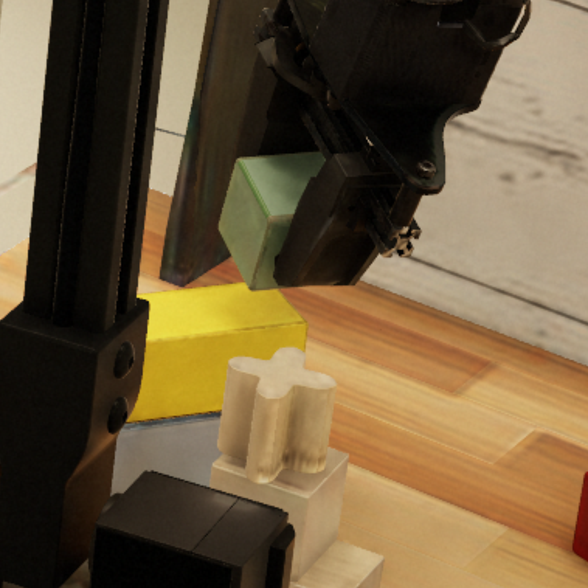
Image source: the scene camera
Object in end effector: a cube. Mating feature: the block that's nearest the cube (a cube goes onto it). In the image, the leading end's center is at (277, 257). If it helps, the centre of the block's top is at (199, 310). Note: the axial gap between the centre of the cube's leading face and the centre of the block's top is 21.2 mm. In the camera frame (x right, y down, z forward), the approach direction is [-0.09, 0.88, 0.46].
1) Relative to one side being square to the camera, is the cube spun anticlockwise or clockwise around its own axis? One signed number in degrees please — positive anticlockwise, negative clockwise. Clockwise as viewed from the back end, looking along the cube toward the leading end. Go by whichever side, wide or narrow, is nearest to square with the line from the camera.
+31
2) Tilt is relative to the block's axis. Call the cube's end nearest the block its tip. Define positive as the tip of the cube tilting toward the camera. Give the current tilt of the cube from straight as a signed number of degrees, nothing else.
-13
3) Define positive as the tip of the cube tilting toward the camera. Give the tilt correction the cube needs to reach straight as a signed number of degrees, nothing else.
13
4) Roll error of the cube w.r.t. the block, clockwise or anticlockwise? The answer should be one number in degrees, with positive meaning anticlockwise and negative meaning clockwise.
-2
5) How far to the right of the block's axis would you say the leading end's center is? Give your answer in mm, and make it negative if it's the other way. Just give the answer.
+20.9
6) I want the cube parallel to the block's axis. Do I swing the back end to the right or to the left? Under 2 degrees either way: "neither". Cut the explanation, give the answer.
left
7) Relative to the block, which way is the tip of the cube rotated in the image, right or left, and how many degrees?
Left, 6 degrees
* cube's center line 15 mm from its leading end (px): (288, 219)
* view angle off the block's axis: 62 degrees
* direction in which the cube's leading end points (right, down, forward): [-0.17, 0.74, 0.64]
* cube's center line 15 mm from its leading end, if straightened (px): (283, 212)
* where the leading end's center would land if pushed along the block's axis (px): (269, 319)
